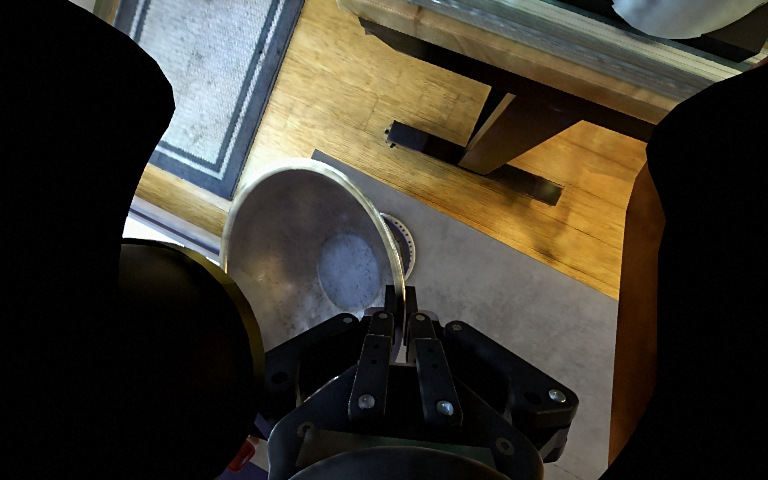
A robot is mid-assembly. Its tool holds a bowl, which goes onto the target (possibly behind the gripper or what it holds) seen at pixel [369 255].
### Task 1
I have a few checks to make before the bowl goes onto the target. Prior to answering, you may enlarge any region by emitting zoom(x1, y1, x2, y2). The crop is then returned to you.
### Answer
zoom(240, 140, 460, 360)
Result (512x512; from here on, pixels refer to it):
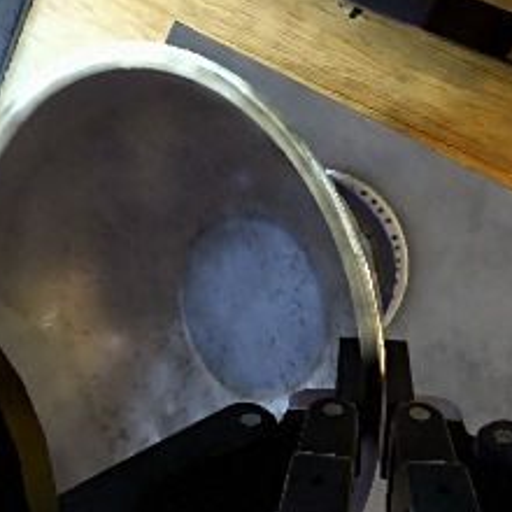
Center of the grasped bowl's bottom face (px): (248, 300)
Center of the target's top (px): (300, 269)
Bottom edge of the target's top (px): (300, 364)
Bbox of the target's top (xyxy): [208, 173, 395, 362]
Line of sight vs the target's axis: 13°
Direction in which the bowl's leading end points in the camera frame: [0.49, -0.08, 0.87]
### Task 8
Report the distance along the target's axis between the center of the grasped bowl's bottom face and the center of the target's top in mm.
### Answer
Unclear when looking along the axis: roughly 19 to 52 mm. A look from the side would help.
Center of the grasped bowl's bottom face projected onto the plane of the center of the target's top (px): (265, 287)
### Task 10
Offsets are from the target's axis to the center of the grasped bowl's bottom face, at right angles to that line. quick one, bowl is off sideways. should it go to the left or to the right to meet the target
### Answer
to the right
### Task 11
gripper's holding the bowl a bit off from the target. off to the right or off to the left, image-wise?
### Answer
to the left
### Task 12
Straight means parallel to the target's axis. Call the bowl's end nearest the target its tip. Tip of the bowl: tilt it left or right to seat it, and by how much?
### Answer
Left by 23°
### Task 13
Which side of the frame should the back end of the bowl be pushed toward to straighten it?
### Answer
Right
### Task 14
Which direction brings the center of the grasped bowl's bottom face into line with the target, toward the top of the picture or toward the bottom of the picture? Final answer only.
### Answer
Up
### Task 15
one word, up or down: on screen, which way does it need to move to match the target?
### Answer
up
